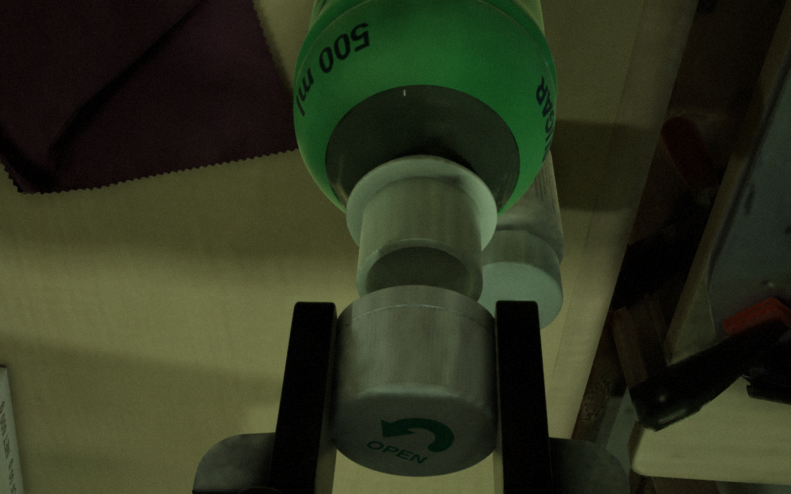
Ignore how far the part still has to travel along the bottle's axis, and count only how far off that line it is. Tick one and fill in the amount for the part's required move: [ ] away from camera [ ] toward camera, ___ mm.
Away from camera, 2 mm

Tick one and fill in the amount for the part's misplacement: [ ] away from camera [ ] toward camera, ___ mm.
Toward camera, 2 mm

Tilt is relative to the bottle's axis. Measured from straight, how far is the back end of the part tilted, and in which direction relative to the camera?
4°, away from the camera

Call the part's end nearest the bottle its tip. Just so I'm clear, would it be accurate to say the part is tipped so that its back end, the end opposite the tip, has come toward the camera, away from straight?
No

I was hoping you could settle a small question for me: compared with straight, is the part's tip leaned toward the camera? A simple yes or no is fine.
Yes
